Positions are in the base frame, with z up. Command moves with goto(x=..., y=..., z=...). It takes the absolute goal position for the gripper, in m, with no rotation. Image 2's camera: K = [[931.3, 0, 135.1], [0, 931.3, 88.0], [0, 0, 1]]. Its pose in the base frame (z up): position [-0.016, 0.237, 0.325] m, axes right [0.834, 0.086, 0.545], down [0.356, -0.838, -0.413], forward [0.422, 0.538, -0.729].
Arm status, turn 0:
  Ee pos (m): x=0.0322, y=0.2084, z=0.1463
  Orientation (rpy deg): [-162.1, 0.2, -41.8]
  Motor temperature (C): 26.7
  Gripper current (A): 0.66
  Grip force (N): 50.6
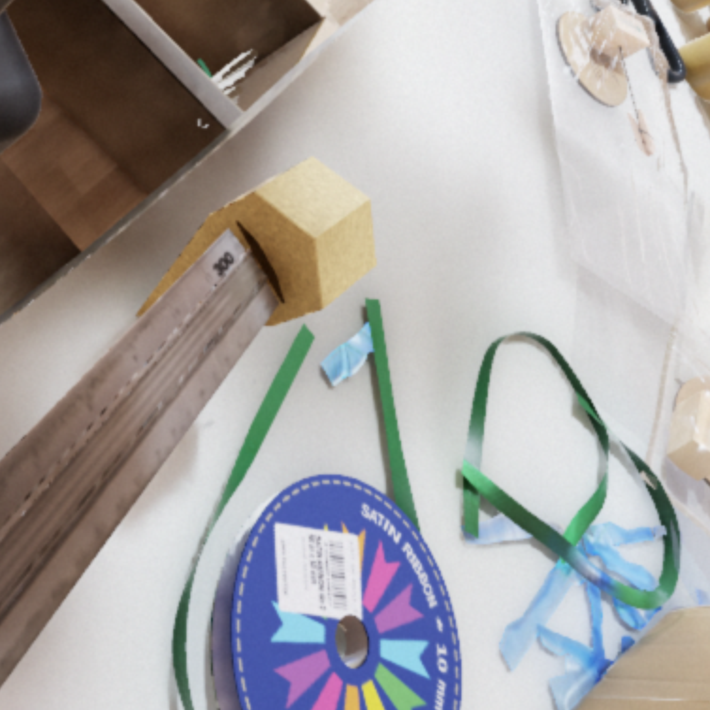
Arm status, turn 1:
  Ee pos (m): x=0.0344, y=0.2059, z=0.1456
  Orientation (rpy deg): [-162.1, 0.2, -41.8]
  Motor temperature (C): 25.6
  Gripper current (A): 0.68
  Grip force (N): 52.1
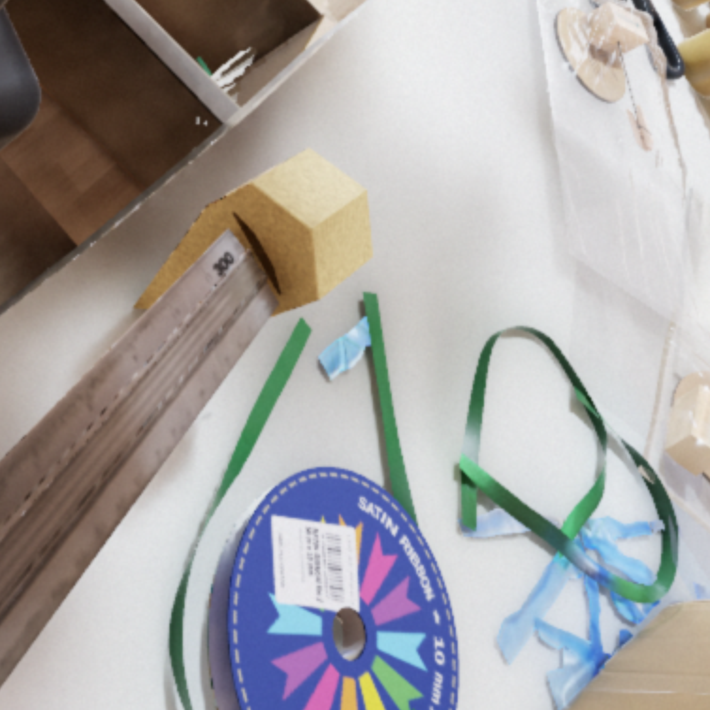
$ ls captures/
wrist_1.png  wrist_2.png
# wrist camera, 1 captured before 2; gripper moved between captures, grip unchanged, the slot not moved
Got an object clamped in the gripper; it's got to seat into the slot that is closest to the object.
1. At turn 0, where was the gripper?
x=0.0322, y=0.2084, z=0.1463
